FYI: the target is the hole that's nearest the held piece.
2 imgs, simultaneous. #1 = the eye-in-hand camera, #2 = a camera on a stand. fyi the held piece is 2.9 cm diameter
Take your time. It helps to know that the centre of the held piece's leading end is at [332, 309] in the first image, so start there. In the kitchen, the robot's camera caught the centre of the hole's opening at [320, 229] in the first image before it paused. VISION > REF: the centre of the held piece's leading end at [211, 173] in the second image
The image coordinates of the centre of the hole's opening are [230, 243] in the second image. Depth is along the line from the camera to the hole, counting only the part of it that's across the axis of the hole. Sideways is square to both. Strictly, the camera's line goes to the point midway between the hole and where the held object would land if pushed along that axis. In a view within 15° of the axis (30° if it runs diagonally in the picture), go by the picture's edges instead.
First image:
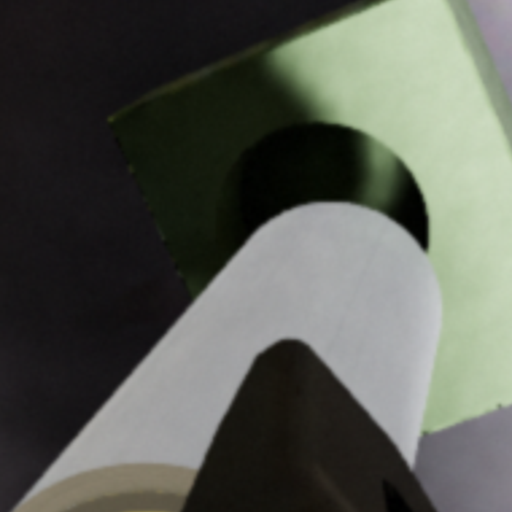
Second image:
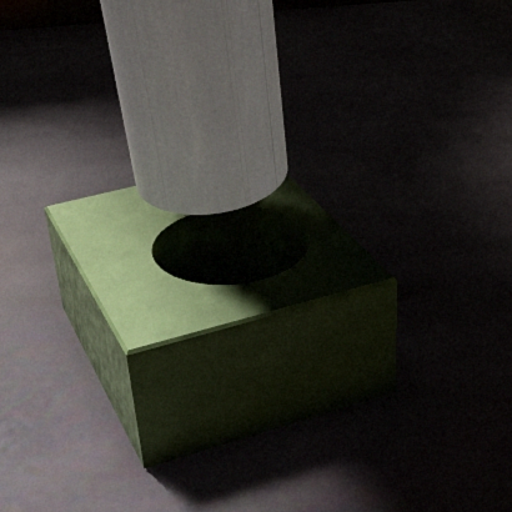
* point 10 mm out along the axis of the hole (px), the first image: [309, 247]
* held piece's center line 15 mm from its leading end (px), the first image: [319, 336]
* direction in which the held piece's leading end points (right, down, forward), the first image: [0.16, -0.28, 0.95]
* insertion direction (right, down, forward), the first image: [0.20, -0.34, 0.92]
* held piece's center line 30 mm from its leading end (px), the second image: [189, 21]
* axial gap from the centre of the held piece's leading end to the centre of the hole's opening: 0.0106 m
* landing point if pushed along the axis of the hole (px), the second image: [216, 223]
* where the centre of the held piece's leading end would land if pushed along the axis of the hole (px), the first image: [344, 287]
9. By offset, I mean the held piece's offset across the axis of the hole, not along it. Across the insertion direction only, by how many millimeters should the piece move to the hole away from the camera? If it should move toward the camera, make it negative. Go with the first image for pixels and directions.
-5.7 mm
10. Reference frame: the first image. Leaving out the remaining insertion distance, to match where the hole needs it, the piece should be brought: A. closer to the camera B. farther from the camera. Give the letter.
A
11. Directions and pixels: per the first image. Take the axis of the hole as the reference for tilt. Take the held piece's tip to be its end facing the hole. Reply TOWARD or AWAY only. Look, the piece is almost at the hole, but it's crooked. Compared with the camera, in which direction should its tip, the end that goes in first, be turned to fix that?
TOWARD
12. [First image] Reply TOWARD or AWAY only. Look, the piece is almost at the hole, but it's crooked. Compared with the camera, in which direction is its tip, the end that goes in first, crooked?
AWAY
